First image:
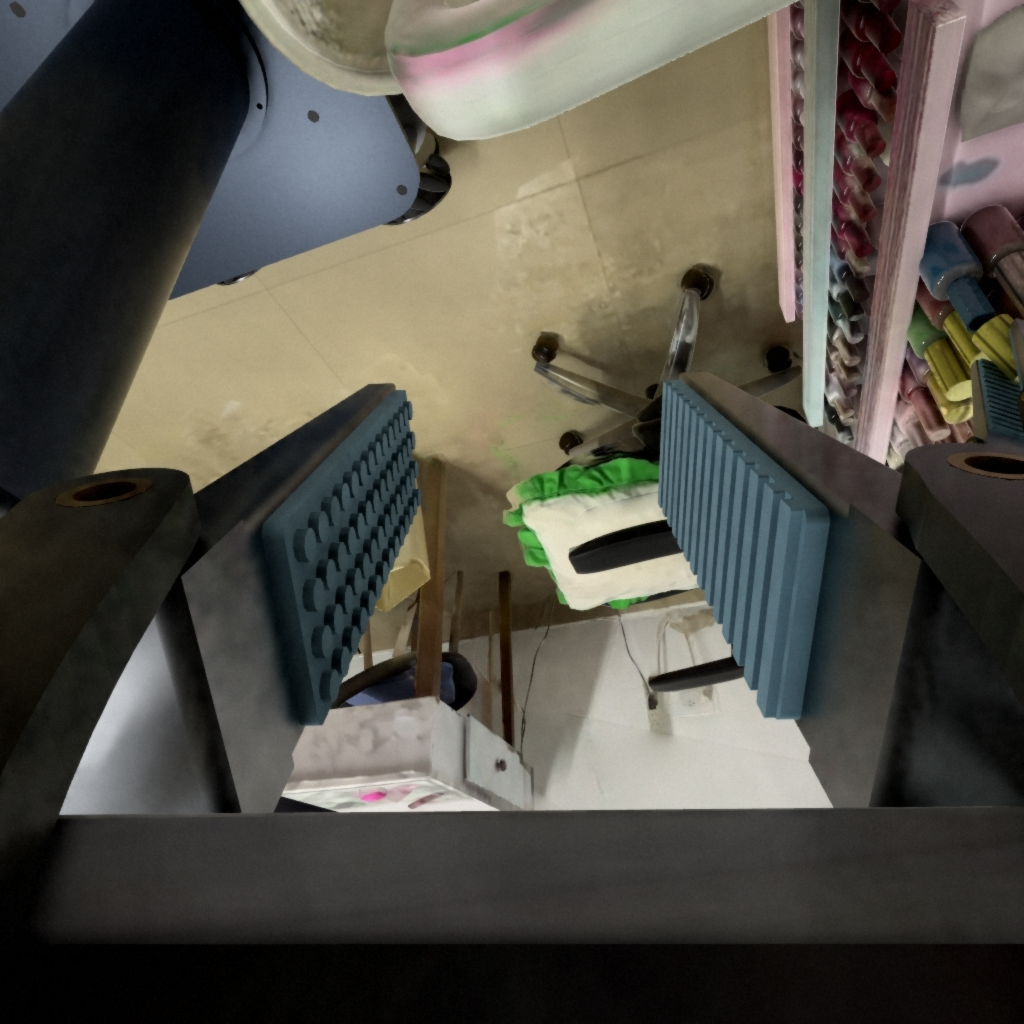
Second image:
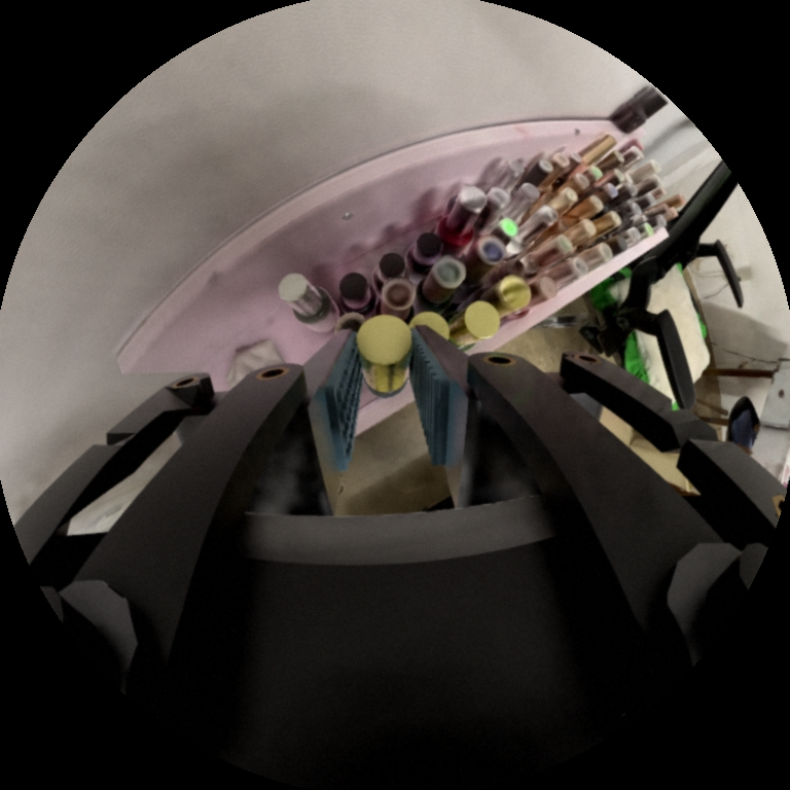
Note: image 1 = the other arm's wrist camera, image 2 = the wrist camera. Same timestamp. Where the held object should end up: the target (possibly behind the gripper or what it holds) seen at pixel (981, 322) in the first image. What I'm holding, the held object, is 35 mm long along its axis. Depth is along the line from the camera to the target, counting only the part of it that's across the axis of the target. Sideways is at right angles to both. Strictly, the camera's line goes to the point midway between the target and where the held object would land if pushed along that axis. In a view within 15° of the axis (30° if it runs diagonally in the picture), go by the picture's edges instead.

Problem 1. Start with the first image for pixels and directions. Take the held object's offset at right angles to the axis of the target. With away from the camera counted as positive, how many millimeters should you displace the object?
-2 mm
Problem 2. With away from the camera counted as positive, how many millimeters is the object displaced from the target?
2 mm
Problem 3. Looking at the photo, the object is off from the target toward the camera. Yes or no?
No
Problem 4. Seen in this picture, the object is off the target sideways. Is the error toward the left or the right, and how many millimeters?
Toward the right, 2 mm
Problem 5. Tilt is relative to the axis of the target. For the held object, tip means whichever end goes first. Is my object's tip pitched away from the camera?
No.
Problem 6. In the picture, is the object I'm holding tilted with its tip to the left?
Yes
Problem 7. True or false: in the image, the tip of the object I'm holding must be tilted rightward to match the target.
True
